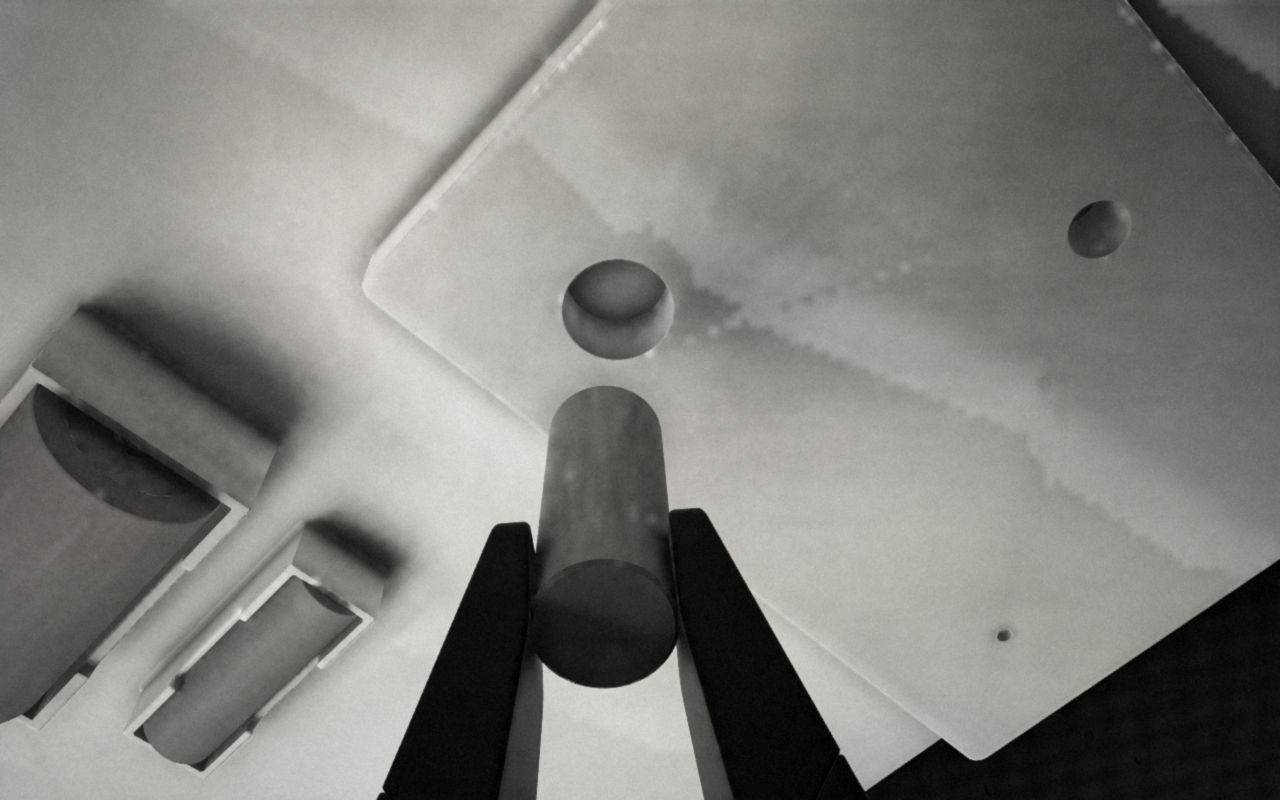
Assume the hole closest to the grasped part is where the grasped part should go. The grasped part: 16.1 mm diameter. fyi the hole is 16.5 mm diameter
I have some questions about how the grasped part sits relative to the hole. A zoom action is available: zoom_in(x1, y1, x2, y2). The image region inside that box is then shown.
zoom_in(210, 50, 960, 800)
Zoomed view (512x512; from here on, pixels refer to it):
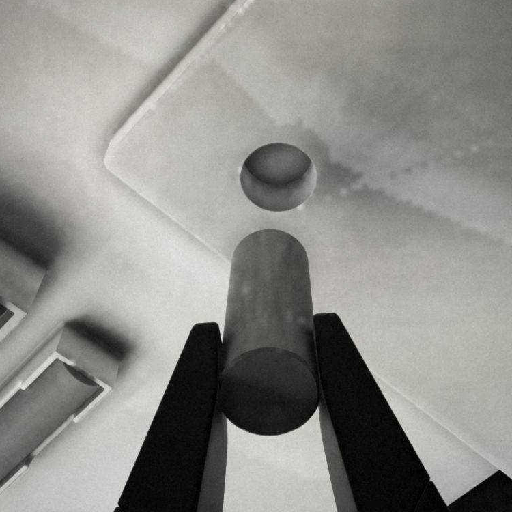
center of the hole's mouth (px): (278, 178)
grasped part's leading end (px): (269, 263)
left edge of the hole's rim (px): (240, 178)
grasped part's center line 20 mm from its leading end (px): (269, 307)
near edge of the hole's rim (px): (277, 143)
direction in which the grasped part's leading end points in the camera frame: [-0.02, -0.38, 0.92]
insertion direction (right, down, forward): [-0.03, -0.50, 0.87]
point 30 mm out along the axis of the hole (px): (280, 246)
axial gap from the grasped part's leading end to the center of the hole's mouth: 19.2 mm
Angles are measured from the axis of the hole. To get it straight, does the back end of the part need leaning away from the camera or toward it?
Away from the camera
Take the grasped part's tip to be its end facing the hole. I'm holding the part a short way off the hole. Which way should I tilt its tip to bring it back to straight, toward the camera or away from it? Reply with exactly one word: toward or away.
toward
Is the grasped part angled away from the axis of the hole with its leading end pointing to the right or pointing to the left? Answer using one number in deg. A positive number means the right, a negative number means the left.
0
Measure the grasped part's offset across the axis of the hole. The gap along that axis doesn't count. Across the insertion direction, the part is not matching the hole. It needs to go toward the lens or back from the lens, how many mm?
Toward the lens, 10.6 mm.
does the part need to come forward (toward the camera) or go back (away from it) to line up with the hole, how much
forward, 10.6 mm
